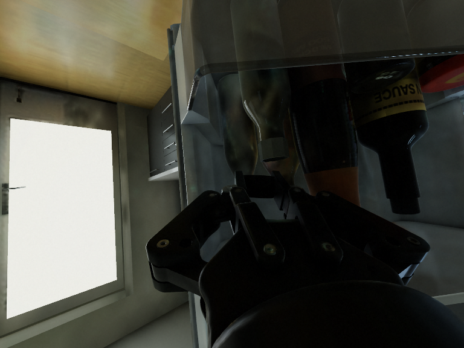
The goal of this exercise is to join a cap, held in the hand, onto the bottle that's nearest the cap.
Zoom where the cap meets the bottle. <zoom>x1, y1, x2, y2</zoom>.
<zoom>200, 120, 300, 220</zoom>
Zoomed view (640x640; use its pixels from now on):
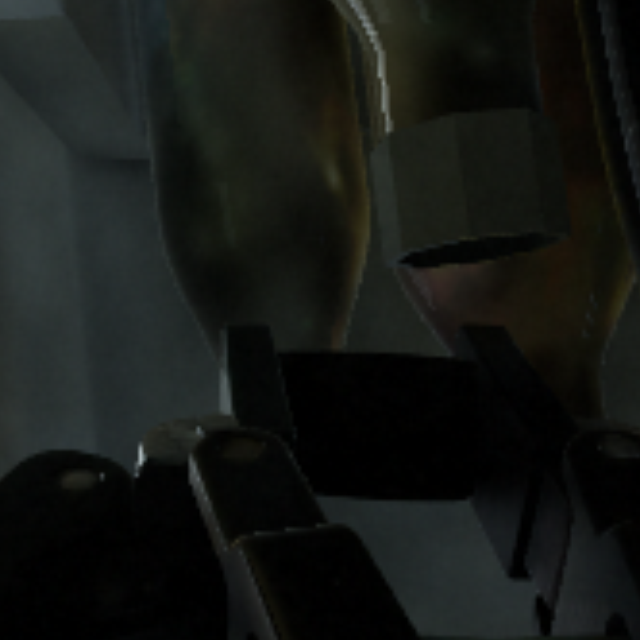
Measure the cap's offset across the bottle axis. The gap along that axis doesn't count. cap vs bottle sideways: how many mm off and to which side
16.2 mm, left
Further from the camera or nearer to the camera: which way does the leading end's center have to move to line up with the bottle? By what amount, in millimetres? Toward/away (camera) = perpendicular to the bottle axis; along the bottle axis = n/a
Unclear from this view: somewhere between 16.0 mm nearer and 1.0 mm nearer. I'd look again from closer, or from another side.
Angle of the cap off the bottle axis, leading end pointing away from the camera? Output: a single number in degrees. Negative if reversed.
-0.5
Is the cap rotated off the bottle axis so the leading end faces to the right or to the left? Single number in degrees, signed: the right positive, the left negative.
+10.0
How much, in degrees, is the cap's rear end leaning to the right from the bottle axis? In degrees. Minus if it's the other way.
-10.0
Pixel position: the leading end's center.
[373, 356]
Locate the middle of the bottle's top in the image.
[475, 252]
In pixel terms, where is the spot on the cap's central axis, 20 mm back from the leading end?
[368, 493]
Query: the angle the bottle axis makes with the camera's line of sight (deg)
82.1°
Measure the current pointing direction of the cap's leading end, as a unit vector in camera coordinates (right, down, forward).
[0.05, -1.00, 0.04]
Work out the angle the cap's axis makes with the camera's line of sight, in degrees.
87.6°
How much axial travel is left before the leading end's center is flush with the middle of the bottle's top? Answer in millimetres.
12.1 mm
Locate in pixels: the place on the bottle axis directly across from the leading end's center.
[487, 338]
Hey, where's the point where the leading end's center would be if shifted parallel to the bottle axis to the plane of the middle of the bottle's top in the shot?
[363, 275]
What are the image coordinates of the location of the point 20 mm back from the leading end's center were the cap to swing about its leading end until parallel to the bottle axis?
[391, 492]
